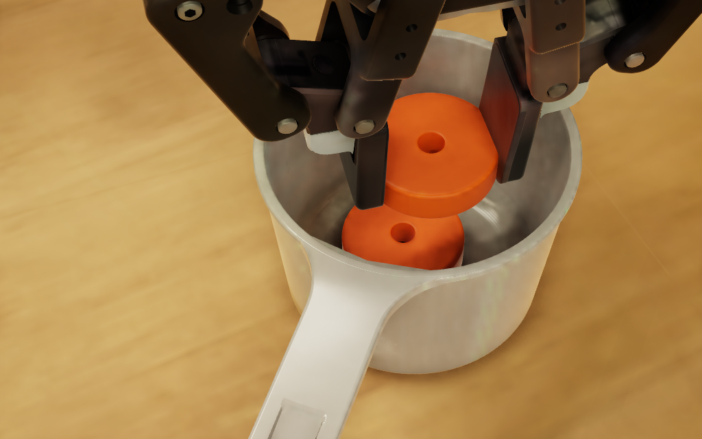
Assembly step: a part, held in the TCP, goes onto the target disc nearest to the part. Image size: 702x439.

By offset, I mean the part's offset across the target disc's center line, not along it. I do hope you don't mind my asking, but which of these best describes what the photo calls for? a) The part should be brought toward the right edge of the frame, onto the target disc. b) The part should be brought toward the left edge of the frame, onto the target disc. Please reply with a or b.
b
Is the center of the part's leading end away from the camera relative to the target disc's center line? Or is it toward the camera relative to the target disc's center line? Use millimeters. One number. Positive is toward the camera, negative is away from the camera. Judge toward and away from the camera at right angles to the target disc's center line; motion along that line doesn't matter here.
0.4
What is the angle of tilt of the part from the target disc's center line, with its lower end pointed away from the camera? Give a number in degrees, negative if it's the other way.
0
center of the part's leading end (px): [429, 165]
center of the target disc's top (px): [403, 233]
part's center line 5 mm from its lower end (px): [430, 154]
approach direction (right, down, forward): [0.02, 0.59, 0.81]
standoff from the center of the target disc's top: 33.0 mm
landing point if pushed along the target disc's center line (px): [425, 236]
